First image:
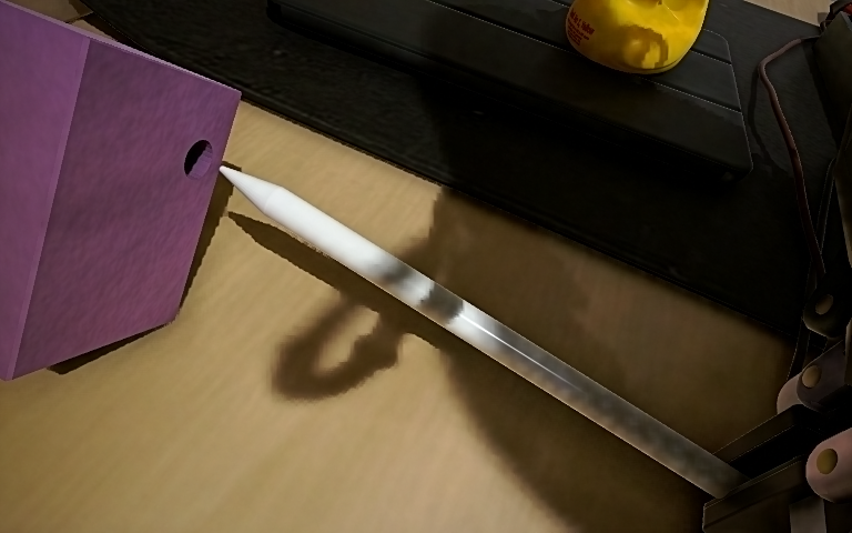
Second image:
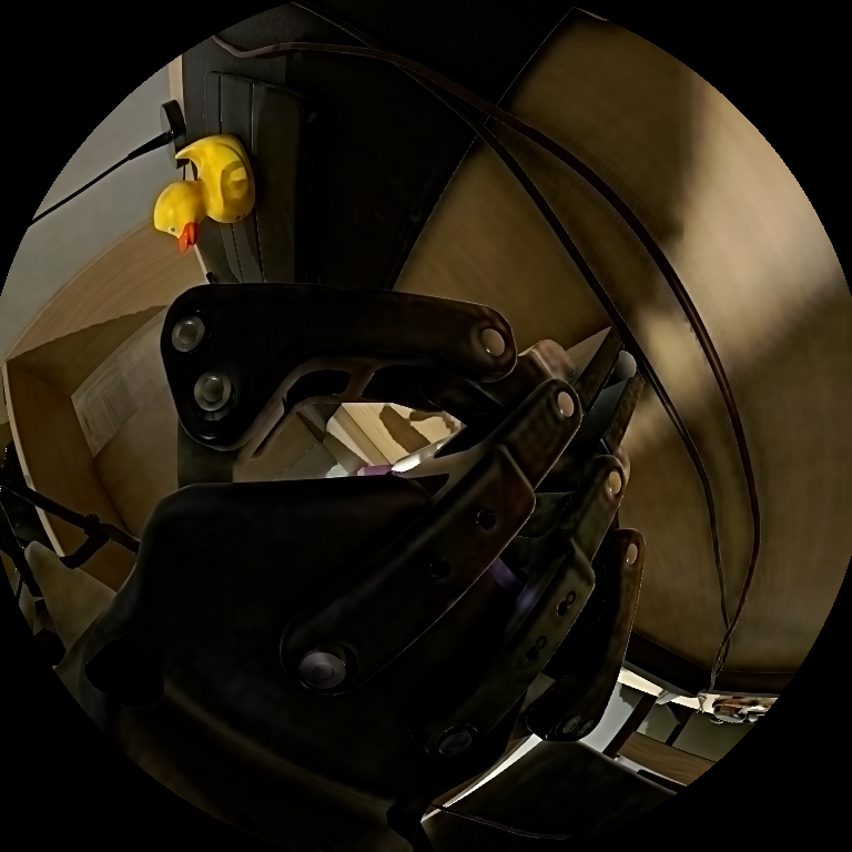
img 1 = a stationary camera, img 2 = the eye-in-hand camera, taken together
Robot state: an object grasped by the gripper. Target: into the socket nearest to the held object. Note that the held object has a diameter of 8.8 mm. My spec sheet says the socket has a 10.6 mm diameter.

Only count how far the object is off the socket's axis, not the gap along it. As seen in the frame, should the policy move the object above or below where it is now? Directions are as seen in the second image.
Below
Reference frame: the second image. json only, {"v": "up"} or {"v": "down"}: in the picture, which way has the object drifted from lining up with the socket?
{"v": "up"}
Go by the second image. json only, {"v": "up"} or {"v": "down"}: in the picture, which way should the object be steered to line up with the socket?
{"v": "down"}
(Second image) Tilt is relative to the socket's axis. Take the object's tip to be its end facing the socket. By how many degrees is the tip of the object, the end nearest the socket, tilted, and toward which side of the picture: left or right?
9° to the left
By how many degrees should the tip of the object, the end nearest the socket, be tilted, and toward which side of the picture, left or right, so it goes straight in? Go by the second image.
9° to the right
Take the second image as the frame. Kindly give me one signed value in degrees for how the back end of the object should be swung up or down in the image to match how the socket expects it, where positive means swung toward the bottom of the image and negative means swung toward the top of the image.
+4°
